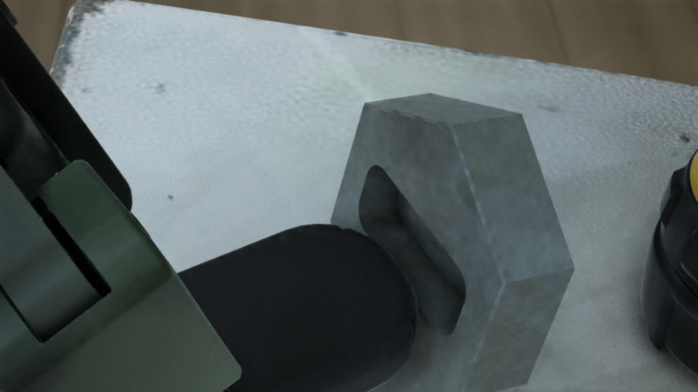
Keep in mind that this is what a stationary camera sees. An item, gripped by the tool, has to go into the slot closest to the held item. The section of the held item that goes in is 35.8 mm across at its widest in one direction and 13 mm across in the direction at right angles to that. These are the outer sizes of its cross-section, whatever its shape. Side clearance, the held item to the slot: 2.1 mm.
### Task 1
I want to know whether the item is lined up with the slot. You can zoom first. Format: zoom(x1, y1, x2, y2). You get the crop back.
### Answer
zoom(150, 52, 490, 392)
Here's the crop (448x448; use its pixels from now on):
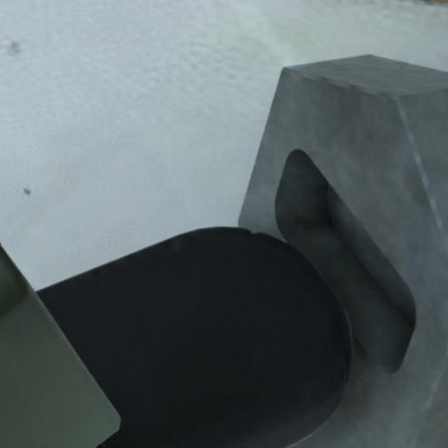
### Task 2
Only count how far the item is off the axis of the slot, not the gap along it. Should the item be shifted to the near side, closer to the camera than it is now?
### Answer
Yes
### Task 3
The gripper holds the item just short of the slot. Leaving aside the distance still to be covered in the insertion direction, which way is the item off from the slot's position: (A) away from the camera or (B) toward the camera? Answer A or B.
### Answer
A
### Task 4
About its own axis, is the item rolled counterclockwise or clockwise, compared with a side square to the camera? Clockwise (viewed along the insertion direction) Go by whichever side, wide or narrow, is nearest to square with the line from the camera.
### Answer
Counterclockwise
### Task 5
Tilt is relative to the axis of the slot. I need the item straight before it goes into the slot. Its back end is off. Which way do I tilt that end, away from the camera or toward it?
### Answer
Toward the camera.
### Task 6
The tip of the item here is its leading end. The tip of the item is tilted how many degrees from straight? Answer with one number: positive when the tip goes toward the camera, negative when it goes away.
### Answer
+8°
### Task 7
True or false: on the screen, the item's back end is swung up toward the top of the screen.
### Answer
False
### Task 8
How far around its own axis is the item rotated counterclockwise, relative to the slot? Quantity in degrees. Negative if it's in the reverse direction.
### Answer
-3
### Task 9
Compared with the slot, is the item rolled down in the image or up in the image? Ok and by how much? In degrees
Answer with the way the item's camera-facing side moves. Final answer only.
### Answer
3° down
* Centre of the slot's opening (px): (342, 259)
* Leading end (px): (327, 298)
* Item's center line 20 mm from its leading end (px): (215, 345)
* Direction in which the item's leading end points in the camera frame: [0.86, -0.34, 0.37]
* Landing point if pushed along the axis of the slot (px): (337, 296)
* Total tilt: 13°
